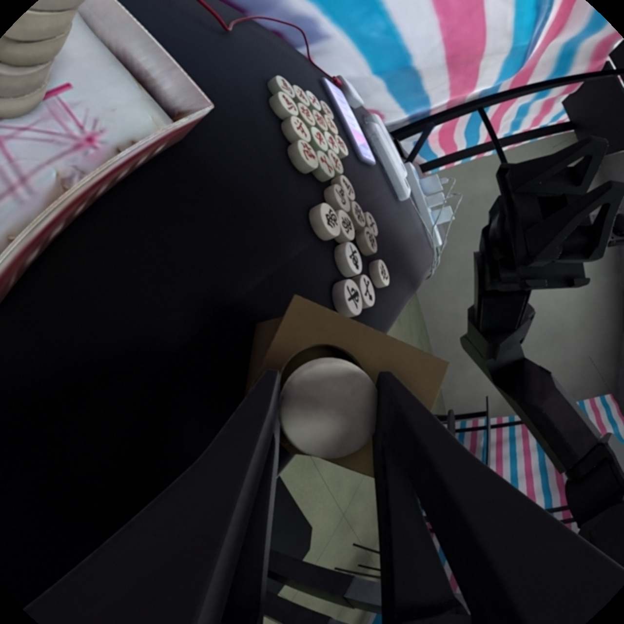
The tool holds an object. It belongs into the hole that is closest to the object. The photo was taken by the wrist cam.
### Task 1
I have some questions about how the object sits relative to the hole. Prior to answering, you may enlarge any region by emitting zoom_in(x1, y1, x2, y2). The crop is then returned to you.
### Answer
zoom_in(240, 310, 440, 510)
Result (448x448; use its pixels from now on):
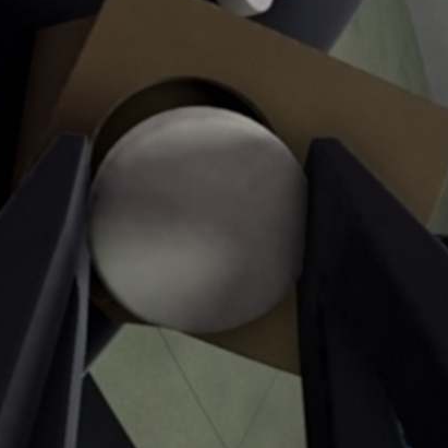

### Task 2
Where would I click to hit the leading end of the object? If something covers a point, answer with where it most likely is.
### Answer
[196, 207]

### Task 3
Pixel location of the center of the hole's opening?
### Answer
[184, 176]

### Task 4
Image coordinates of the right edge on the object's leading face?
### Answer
[297, 204]

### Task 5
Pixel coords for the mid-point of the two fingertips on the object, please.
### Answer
[196, 173]

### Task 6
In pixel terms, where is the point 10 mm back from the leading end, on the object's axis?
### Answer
[201, 229]

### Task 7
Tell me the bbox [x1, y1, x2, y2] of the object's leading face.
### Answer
[93, 106, 296, 302]

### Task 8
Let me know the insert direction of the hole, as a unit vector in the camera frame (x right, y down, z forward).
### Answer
[0.01, 0.20, 0.98]

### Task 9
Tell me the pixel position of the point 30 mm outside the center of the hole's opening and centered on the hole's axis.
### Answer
[194, 198]

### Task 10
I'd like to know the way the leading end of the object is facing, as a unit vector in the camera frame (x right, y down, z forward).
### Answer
[-0.01, 0.07, 1.00]

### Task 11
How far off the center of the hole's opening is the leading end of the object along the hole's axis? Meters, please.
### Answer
Unclear when looking along the axis: about 0.000 to 0.007 m. A look from the side would help.

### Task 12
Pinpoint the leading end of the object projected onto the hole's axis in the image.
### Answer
[185, 178]

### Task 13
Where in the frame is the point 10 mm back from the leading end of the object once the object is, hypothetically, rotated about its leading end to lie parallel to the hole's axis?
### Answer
[200, 218]

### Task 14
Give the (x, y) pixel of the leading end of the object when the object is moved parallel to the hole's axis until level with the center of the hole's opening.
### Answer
[194, 204]

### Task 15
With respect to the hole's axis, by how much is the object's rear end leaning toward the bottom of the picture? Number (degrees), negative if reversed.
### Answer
+8

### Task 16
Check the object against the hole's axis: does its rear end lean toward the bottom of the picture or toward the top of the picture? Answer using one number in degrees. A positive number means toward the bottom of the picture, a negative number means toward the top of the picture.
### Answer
+8

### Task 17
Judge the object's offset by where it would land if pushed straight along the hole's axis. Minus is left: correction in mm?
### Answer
-1 mm

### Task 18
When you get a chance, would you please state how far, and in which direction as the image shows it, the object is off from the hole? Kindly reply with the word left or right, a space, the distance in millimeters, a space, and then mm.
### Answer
right 1 mm

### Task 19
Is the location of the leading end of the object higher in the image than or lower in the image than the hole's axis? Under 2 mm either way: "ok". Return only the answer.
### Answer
lower

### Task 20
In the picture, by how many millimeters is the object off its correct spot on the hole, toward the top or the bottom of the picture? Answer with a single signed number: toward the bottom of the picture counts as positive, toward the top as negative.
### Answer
+4 mm

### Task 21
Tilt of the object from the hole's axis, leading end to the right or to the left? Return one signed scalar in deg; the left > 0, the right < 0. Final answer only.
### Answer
+1
